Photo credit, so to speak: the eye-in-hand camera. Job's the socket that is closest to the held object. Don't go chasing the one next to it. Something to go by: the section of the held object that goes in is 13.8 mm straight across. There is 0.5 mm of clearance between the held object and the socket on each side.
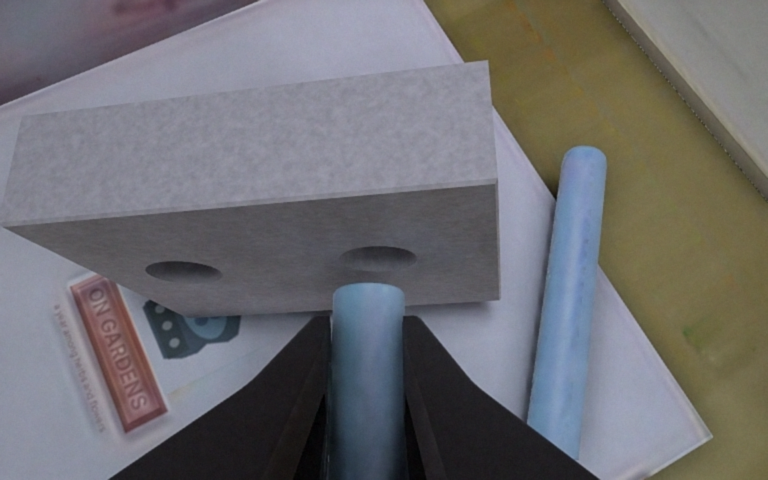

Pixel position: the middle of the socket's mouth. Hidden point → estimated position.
[378, 259]

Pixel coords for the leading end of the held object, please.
[369, 292]

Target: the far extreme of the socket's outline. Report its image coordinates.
[377, 271]

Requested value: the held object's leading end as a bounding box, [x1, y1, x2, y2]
[333, 282, 404, 302]

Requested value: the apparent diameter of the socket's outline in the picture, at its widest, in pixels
78

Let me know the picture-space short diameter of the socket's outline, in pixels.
25

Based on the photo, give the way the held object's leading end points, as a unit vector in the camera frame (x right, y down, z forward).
[0.00, -0.93, 0.36]

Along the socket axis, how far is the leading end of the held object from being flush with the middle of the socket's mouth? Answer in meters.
0.0053 m

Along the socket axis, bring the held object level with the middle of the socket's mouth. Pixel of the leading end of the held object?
[368, 266]

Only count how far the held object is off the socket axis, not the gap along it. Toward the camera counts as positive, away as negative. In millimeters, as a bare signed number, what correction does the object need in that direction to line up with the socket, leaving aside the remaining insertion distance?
4.2

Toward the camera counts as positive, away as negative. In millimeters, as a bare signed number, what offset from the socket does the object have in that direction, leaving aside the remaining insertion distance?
-4.2

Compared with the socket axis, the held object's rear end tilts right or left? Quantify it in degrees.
1° left

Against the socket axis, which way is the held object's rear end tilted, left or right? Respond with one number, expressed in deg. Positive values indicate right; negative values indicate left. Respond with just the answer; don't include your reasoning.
-1
